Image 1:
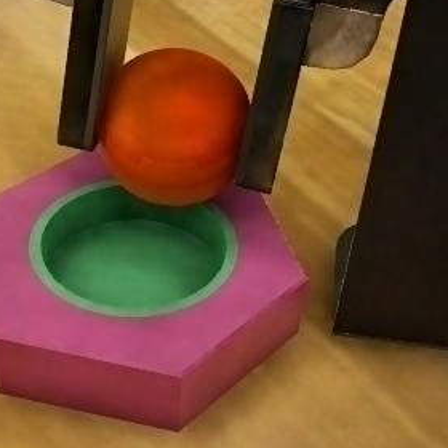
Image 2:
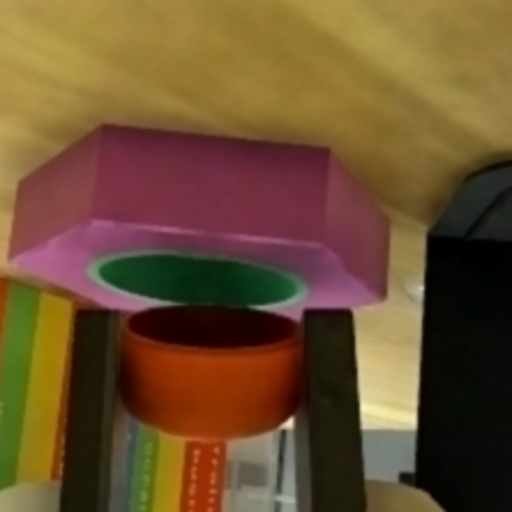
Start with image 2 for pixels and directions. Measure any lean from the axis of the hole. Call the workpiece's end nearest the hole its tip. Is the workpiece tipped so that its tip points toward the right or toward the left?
Its tip points toward the left.

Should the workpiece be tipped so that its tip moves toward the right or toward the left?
Its tip should move toward the right.

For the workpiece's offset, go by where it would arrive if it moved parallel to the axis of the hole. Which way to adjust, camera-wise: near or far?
Far.

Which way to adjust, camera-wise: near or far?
Far.

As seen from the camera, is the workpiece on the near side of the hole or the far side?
near

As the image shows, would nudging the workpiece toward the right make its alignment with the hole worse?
Yes

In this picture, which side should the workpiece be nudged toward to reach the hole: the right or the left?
It should be nudged toward the left.

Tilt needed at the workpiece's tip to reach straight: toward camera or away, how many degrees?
Away, 26°
